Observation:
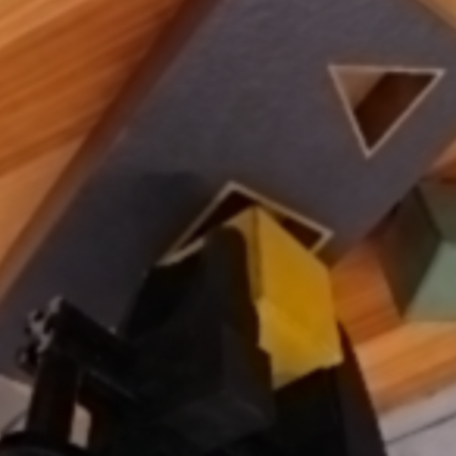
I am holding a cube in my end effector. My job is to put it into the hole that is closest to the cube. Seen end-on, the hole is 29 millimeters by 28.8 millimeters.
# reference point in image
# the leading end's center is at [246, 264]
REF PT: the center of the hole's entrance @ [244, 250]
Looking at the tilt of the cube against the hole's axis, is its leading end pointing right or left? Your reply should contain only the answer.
Right
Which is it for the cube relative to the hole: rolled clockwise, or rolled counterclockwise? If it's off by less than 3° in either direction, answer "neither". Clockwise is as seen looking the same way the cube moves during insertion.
Clockwise
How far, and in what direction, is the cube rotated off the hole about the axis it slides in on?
14 degrees clockwise
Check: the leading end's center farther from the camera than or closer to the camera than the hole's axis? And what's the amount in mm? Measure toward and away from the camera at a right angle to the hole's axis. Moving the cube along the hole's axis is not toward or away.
Closer, 3.2 mm
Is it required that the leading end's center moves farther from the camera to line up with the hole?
Yes
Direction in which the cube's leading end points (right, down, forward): [-0.03, -0.46, 0.89]
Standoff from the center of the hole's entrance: 8.2 mm
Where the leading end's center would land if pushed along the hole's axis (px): [242, 241]
